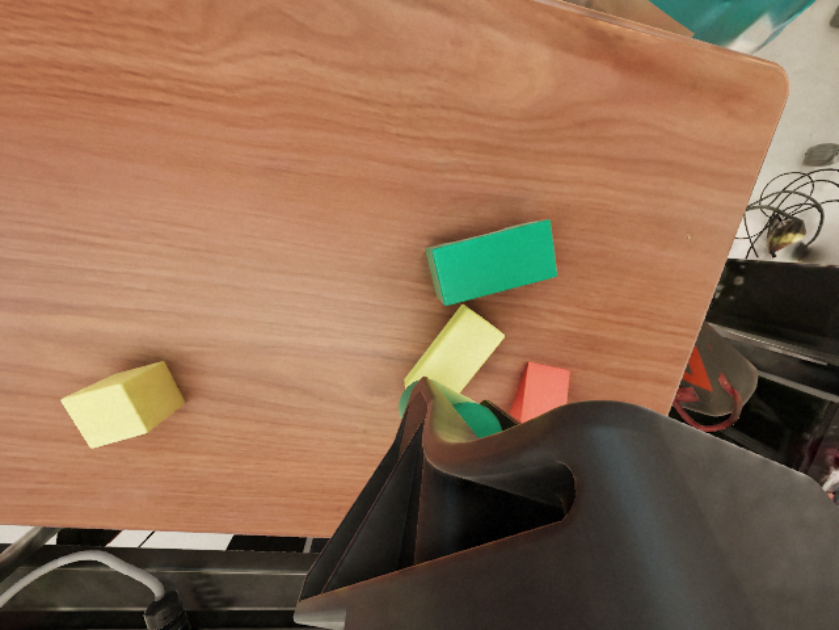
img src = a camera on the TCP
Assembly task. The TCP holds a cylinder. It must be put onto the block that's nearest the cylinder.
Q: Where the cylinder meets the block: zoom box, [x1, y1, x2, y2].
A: [260, 260, 540, 540]
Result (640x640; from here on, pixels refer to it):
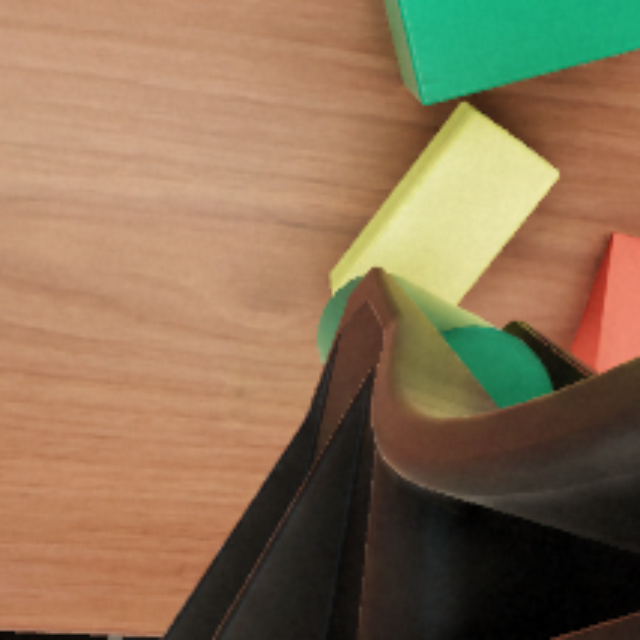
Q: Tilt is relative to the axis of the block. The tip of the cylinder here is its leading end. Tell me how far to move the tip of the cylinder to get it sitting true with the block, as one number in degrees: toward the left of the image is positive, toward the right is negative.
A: -13°
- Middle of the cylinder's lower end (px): (376, 333)
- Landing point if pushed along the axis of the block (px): (372, 314)
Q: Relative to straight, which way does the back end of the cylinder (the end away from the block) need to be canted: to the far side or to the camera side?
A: Far side
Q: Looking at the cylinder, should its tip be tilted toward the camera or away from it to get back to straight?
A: toward
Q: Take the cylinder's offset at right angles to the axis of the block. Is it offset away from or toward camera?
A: Away
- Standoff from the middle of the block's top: 9.4 mm
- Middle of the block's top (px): (446, 237)
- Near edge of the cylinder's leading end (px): (353, 277)
